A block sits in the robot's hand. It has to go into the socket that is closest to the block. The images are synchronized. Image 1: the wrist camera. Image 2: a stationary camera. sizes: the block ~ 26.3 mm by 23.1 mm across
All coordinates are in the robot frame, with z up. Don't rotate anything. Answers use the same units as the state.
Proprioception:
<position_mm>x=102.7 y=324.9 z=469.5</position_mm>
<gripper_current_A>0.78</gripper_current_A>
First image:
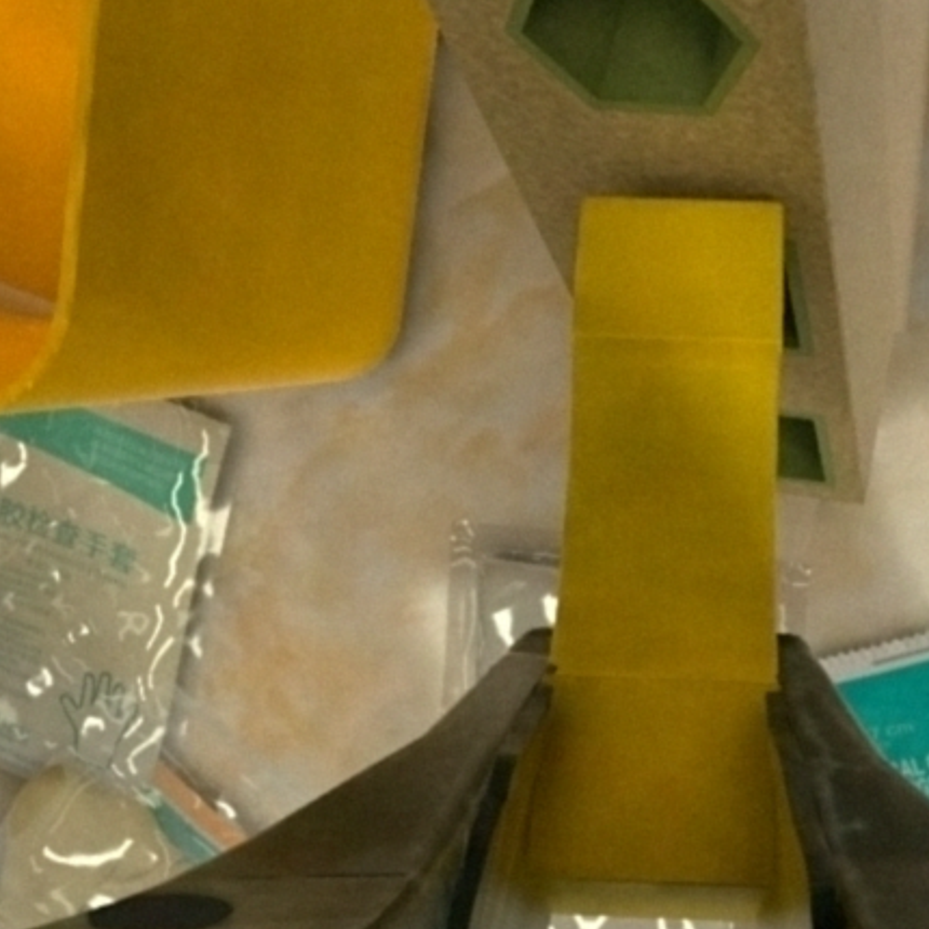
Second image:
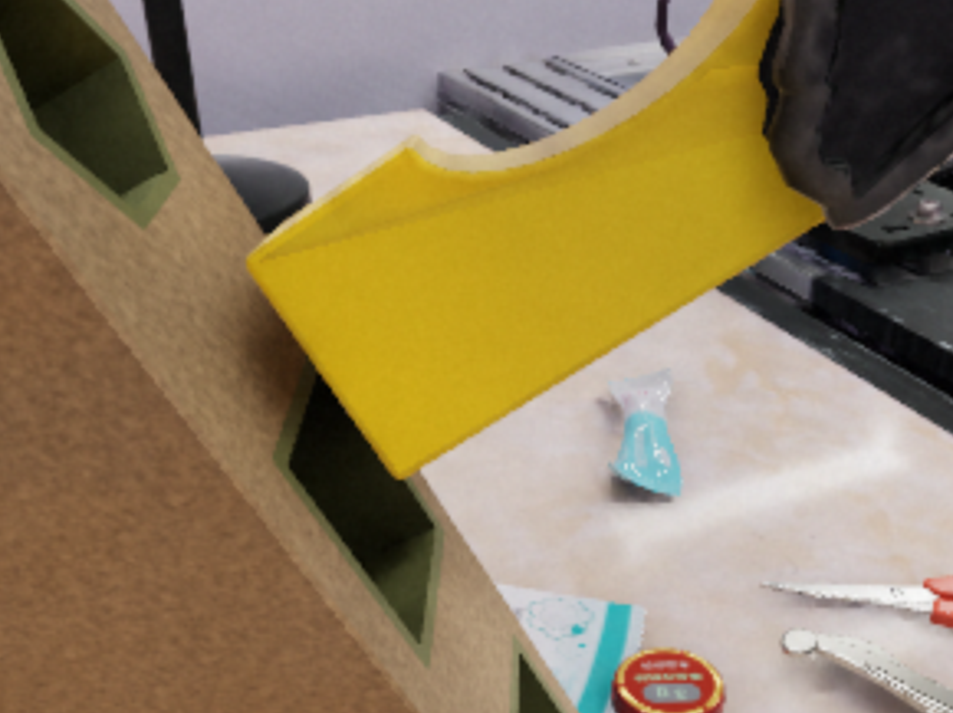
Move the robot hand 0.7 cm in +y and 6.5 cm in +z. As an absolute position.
x=102.7 y=331.9 z=534.5
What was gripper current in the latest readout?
0.78 A
